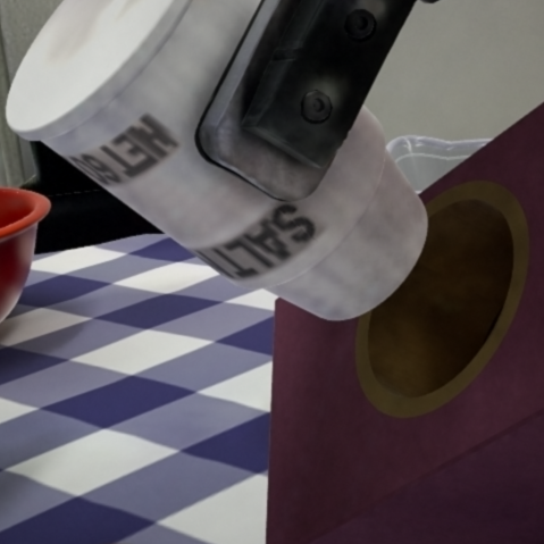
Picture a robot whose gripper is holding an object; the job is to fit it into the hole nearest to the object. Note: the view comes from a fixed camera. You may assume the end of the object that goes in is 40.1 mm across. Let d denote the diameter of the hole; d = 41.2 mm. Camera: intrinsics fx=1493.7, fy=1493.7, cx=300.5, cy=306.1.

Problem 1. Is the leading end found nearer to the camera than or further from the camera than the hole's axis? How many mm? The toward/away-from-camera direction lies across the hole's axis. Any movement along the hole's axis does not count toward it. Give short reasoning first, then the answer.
Leading end at (373, 262), hole at (437, 297)
Gap along the axis ≈ 15.7 mm
Pushed straight in, it lands at (435, 293)
Its miss has a component of 2.9 px further from the camera
Scale that way ≈ 2.92 px/mm
Offset = 2.9 / 2.92 = 1.0 mm
Answer: further, 1.0 mm

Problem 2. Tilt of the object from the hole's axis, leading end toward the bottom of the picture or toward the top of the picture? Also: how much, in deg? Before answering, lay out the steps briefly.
Leading end at (373, 262)
50 mm back along its center line: (186, 97)
If it were straight, that would be at (151, 148)
The difference has a component of 61.2 px toward the top of the picture
At about 5.86 px/mm, that's 61.2 / 5.86 = 10.4 mm
Its rear end leans asin(10.4 / 50) = 12° that way, so its leading end points toward the bottom of the picture
Answer: down, 12 deg

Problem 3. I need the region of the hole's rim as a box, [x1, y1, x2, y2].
[367, 199, 513, 397]

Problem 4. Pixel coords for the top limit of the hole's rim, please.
(486, 201)

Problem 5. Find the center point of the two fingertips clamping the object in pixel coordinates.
(180, 173)

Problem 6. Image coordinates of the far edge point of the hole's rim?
(386, 271)

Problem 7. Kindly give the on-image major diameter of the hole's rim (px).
215 px

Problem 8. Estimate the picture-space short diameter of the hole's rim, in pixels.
121 px

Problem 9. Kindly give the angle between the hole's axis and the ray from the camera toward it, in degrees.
56 deg

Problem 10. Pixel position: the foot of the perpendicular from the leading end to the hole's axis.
(375, 265)

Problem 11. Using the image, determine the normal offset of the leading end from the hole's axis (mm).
1.1 mm
